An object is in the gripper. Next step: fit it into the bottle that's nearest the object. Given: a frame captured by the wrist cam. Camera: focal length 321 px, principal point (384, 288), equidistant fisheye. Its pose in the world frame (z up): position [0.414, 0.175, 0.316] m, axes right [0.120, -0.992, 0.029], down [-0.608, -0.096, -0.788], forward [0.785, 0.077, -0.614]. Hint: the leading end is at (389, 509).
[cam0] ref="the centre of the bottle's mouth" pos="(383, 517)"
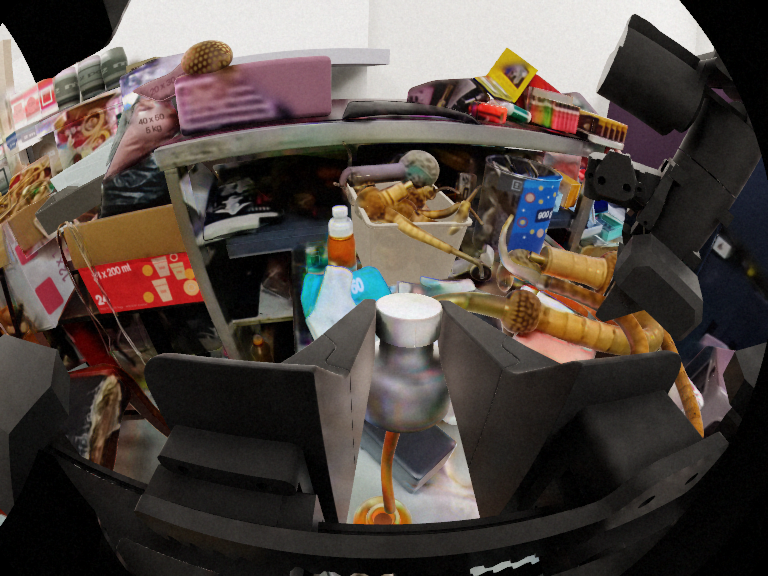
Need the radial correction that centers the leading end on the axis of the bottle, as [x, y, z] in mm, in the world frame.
[0.0, 2.9, 0.0]
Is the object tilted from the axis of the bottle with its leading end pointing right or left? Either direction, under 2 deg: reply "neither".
neither
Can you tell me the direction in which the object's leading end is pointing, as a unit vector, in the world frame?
[-0.29, -0.04, -0.95]
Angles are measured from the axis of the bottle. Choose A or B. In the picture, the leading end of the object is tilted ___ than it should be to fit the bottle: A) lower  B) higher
A
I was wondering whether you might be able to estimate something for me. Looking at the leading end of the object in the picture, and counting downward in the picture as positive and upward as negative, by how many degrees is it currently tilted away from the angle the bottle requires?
+17°
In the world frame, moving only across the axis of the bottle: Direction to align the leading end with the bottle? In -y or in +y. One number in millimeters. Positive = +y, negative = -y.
+2.9
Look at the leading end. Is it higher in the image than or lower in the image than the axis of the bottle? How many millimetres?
0.3 mm lower
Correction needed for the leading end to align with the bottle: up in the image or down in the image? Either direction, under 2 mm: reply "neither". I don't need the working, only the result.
neither
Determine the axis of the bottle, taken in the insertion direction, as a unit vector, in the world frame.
[0.00, 0.00, -1.00]
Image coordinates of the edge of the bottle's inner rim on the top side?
(383, 506)
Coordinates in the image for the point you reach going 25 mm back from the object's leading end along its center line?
(391, 487)
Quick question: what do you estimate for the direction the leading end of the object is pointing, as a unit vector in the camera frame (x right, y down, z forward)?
[-0.03, 0.94, 0.35]
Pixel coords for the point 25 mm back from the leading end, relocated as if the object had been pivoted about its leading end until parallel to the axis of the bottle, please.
(392, 500)
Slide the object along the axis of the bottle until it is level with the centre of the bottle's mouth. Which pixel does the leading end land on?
(388, 517)
